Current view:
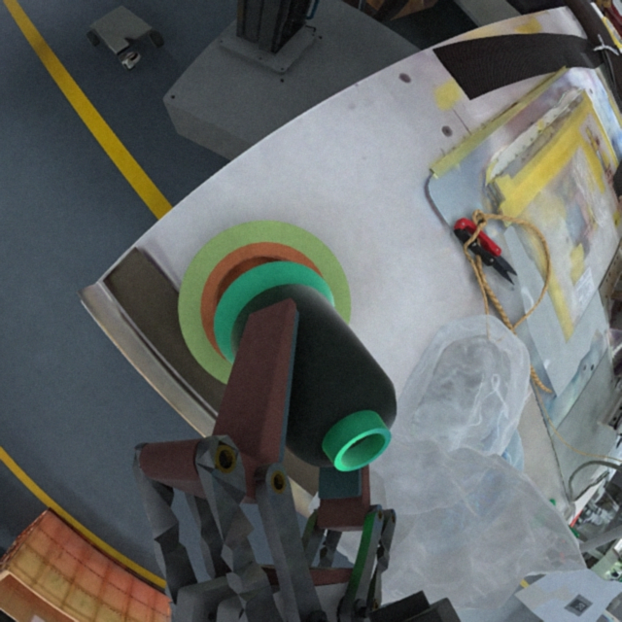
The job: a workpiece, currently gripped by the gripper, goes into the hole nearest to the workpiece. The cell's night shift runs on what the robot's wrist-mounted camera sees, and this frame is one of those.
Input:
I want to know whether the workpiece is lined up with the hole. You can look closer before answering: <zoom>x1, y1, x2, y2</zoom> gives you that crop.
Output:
<zoom>80, 190, 430, 540</zoom>
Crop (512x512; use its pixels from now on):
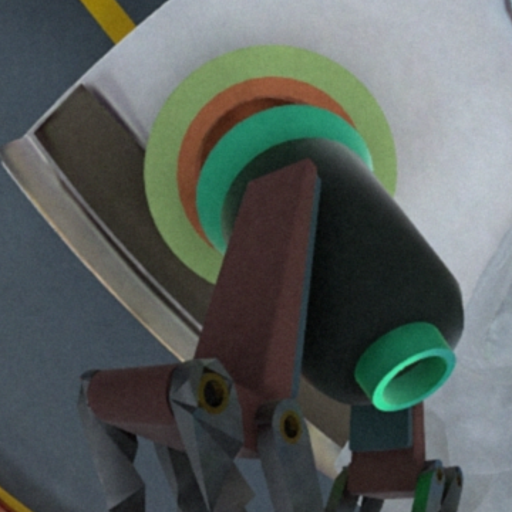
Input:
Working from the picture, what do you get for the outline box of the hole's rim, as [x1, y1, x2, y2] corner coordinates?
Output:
[195, 95, 349, 251]
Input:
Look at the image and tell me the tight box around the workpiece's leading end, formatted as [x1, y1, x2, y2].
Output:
[196, 105, 369, 266]
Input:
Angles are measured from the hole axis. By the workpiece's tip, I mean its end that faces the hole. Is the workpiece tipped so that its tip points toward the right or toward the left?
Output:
Its tip points toward the left.
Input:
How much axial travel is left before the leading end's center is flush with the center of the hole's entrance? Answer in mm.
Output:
Hard to tell from nearly end-on: probably 29 to 51 mm. A side view would settle it.
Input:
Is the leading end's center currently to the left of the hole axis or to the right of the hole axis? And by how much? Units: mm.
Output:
right, 3.0 mm
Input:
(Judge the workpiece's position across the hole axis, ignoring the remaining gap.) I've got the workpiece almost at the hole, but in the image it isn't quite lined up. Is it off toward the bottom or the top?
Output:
bottom
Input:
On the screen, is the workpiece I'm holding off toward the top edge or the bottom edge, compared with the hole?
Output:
bottom
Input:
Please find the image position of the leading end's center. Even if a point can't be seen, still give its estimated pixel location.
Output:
(287, 192)
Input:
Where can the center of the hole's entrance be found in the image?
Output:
(273, 174)
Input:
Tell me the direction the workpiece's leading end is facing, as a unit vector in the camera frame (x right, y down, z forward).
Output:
[-0.38, -0.46, 0.80]
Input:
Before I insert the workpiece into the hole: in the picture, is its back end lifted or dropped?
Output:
Dropped
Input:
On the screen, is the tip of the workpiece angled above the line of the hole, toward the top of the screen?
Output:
Yes
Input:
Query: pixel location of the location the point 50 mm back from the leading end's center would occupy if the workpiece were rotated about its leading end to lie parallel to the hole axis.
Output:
(305, 221)
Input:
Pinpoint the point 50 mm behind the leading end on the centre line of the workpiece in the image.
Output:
(336, 274)
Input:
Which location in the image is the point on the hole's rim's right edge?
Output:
(351, 172)
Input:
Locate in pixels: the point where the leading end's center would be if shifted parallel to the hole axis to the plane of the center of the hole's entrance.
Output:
(279, 181)
